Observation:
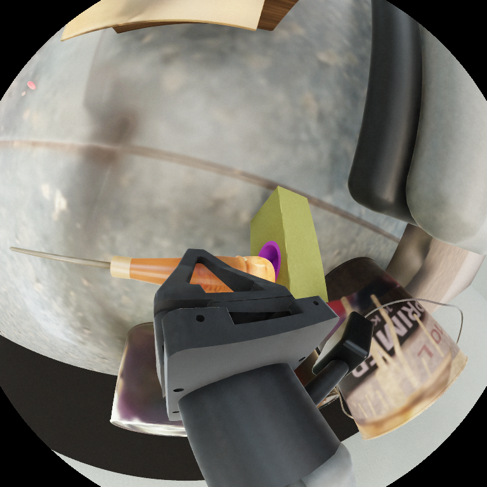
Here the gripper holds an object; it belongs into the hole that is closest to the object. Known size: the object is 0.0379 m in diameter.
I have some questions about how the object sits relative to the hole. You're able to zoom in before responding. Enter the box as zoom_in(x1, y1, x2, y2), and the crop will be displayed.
zoom_in(90, 170, 310, 390)
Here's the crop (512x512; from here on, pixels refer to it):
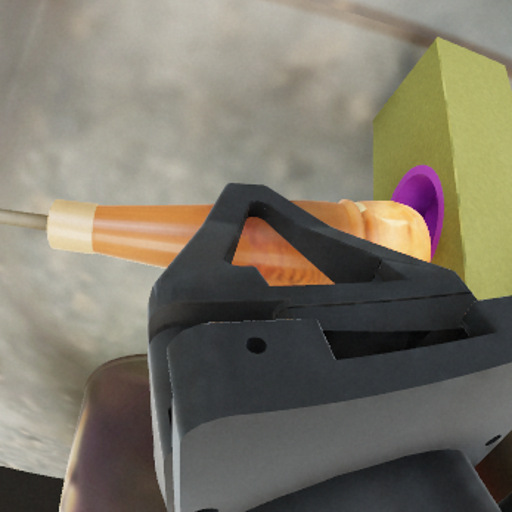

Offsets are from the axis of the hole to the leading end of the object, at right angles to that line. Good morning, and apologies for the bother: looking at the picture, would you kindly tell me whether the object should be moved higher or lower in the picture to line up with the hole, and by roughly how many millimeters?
Higher, by 10.8 mm

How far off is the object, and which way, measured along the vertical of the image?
10.8 mm toward the bottom

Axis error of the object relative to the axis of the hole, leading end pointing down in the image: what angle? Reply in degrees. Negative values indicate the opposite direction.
-7

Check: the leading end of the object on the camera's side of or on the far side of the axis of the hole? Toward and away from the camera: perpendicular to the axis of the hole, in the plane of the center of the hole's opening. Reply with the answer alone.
camera's side

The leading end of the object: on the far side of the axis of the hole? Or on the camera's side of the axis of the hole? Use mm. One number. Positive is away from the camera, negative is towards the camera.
-7.9

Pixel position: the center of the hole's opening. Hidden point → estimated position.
(410, 224)

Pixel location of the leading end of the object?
(411, 252)

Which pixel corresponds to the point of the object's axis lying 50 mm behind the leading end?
(281, 246)

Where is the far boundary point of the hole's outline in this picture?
(388, 221)

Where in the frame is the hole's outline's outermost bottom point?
(400, 274)

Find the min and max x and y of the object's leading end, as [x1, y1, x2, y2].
[392, 210, 434, 294]

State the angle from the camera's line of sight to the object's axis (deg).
61°

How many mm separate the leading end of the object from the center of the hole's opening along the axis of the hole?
1.3 mm

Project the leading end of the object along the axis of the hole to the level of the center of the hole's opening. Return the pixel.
(414, 253)

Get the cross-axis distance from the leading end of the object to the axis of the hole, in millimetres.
13.4 mm
